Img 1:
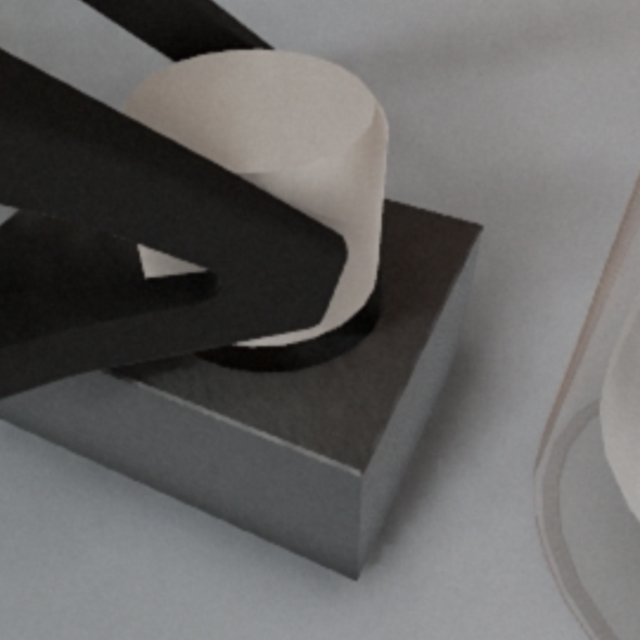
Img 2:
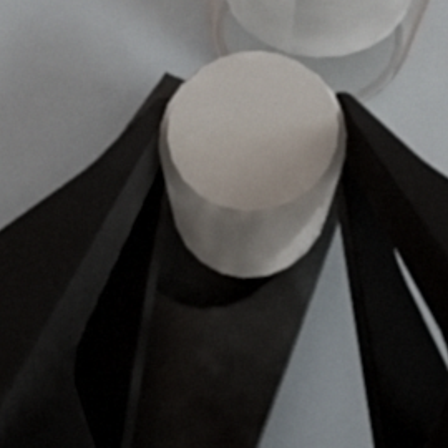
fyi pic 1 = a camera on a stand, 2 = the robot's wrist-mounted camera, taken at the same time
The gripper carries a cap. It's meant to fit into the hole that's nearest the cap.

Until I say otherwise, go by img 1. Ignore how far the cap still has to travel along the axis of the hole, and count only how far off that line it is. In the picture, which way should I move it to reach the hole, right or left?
right
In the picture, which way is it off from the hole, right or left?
left
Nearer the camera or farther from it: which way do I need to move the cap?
Farther from it.
